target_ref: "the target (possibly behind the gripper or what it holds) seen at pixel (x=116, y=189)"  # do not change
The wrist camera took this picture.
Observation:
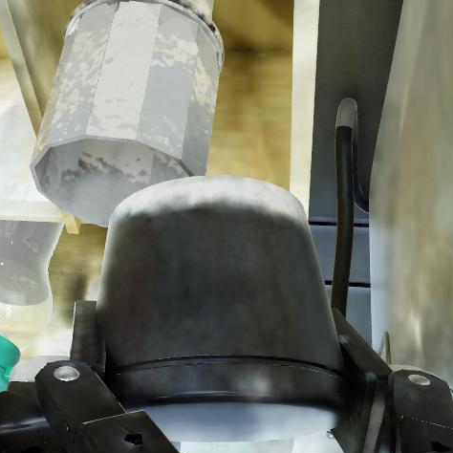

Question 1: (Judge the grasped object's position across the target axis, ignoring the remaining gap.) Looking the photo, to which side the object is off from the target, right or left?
Right

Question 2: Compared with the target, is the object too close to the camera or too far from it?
Too close

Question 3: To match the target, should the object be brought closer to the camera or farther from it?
Farther

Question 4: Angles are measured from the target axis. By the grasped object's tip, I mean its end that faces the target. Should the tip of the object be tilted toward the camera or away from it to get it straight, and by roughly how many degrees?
Away from the camera, 2°

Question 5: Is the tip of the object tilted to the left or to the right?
The tip is tilted to the left.
